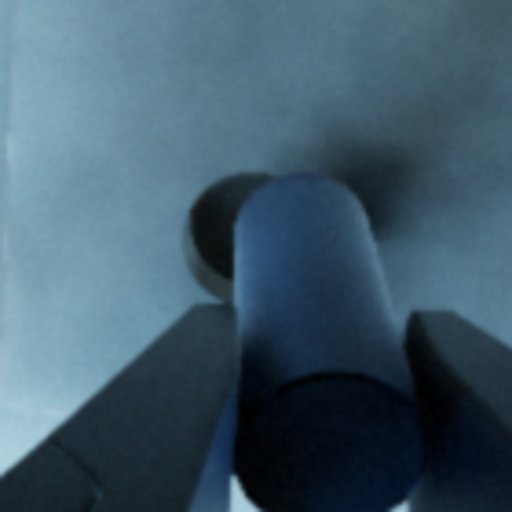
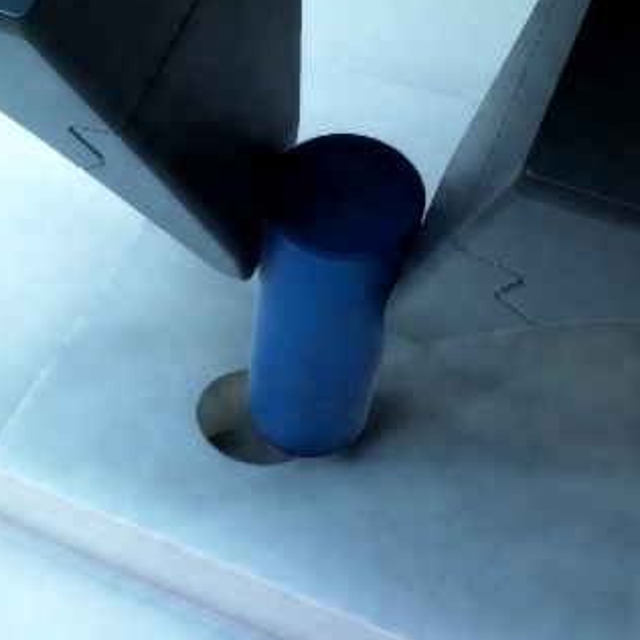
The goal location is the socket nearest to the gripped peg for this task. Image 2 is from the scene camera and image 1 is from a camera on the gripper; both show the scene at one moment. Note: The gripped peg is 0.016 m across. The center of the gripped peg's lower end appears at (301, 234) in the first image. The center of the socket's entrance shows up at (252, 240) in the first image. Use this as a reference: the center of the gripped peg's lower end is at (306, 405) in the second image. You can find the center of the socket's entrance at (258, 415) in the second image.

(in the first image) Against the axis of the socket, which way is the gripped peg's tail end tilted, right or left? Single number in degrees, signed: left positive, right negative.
-1
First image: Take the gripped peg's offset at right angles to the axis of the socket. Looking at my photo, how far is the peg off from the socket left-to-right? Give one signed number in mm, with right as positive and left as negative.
+5.9 mm
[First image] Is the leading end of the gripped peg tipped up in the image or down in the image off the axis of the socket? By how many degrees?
13° up
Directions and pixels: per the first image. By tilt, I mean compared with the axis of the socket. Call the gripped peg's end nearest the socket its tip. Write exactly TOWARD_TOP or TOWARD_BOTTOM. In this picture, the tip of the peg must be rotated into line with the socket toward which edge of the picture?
TOWARD_BOTTOM
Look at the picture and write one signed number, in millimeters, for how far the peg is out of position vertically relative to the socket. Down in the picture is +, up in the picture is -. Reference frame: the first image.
-1.4 mm
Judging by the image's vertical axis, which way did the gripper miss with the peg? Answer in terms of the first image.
Up
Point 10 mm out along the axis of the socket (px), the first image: (251, 255)
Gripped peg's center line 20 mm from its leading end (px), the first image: (311, 306)
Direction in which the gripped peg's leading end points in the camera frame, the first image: [0.04, -0.22, 0.98]
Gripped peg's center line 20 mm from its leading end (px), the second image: (319, 332)
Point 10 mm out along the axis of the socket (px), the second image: (266, 368)
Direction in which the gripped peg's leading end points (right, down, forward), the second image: [0.13, 0.48, 0.87]
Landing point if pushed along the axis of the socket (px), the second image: (303, 421)
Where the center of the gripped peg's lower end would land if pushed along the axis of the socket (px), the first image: (300, 229)
